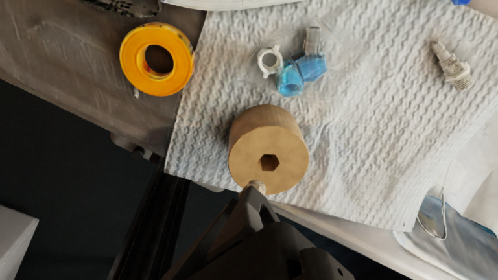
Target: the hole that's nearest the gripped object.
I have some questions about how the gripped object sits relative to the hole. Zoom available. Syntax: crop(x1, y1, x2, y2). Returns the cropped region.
crop(210, 120, 310, 220)
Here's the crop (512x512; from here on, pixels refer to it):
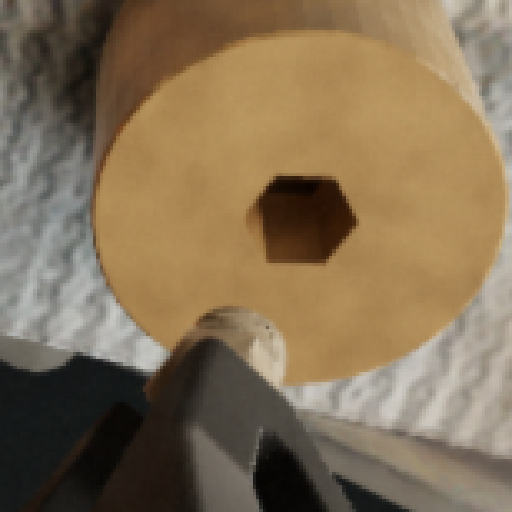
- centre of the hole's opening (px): (300, 220)
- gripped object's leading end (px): (237, 353)
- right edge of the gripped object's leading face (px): (287, 351)
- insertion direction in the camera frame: [-0.03, -0.47, 0.88]
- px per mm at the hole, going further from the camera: 5.6
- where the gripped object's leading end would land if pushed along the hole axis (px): (225, 214)
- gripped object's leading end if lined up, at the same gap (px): (322, 359)
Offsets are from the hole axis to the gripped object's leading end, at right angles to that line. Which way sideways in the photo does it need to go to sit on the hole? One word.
right
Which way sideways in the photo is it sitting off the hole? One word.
left
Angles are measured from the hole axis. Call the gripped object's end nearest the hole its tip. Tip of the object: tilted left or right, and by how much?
Right by 13°
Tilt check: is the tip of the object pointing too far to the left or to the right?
right
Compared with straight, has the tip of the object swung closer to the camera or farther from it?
farther
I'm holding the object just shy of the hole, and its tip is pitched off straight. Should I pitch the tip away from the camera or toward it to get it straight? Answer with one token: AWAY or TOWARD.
TOWARD
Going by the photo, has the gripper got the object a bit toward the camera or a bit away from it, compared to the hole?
A bit toward the camera, 2.6 mm.
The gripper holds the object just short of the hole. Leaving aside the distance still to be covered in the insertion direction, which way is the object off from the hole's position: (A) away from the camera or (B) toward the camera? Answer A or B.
B
